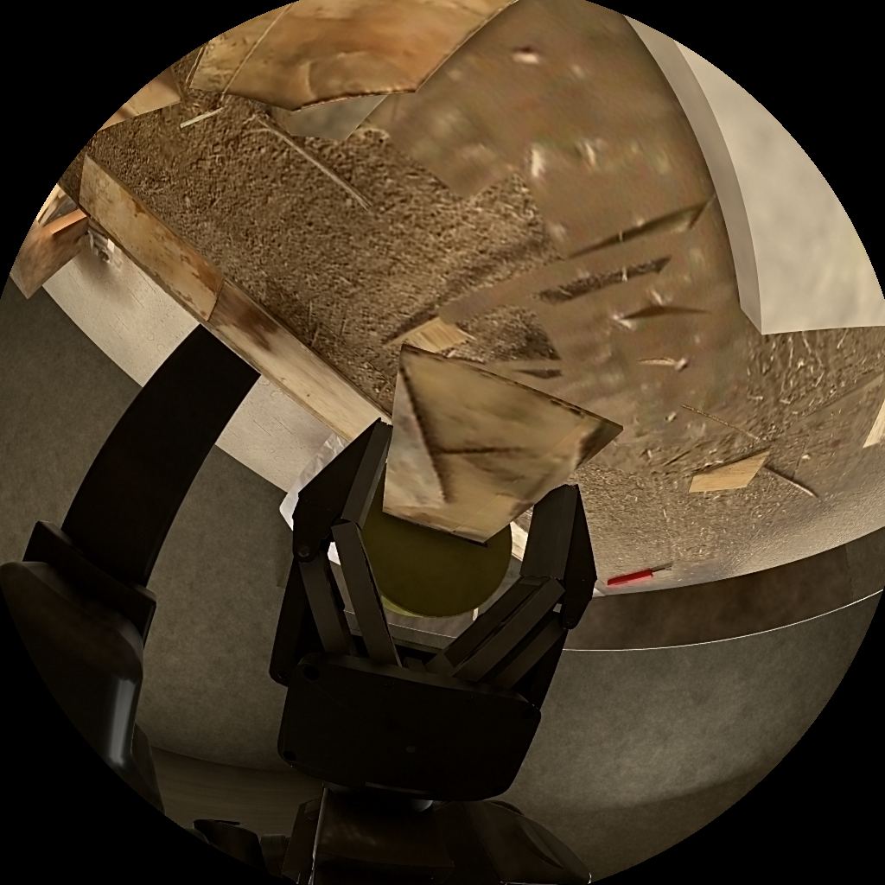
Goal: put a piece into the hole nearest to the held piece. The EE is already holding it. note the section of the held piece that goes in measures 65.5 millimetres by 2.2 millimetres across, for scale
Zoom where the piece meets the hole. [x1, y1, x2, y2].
[290, 240, 670, 620]
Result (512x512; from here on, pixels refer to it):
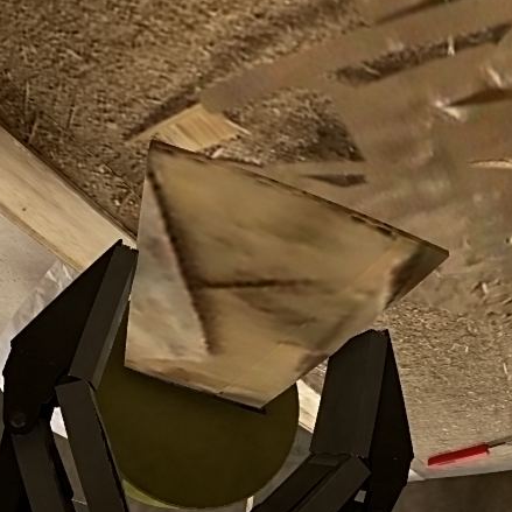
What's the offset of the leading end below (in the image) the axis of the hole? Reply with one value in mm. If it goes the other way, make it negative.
-3.8
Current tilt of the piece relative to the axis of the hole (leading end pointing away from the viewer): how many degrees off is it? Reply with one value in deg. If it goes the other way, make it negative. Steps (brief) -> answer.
Leading end at [193, 386]
50 mm back along its center line: [234, 327]
If it were straight, that would be at [253, 350]
The difference has a component of 3.3 px toward the viewer
At about 2.51 px/mm, that's 3.3 / 2.51 = 1.3 mm
Its back end leans asin(1.3 / 50) = 1° that way, so its leading end points away from the viewer
=> +1
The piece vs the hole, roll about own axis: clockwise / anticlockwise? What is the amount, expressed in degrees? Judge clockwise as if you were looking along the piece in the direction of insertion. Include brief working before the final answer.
Across its leading end, its midline runs from [124, 364] to [260, 405]
Matched to the hole, that would run from [124, 366] to [260, 404]
So it's rolled about 2° clockwise
=> Clockwise, 2 degrees
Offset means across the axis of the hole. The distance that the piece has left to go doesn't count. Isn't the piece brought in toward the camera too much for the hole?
Yes
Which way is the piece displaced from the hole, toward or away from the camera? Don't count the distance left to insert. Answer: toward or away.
toward
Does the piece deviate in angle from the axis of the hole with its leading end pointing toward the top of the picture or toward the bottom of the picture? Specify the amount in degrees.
Down, 11 degrees
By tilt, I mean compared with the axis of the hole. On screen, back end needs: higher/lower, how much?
Lower, 11°
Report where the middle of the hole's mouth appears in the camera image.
[203, 391]
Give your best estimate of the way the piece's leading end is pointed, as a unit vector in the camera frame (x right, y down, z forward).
[-0.28, 0.60, 0.75]
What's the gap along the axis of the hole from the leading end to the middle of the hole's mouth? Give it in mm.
7.9 mm
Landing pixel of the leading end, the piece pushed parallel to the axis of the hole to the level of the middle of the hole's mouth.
[186, 390]
